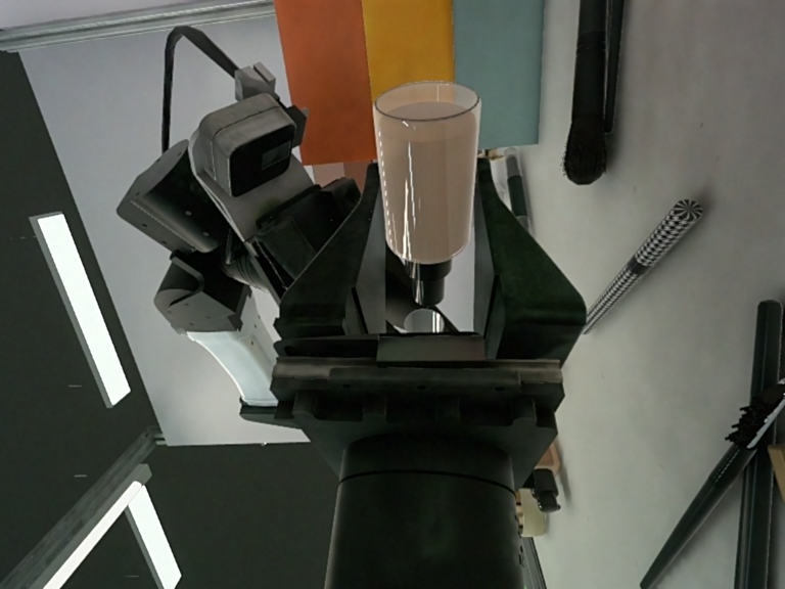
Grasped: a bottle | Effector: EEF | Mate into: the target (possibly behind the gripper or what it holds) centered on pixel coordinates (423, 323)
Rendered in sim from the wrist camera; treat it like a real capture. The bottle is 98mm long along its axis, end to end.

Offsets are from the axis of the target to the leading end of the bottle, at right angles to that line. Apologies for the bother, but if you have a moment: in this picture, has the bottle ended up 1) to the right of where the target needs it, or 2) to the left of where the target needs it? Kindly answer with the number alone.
1
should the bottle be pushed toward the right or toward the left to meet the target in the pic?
toward the left
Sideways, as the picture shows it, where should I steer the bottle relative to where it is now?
Further left
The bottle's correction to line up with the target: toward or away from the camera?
Away
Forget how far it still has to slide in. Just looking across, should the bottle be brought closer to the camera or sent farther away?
farther away
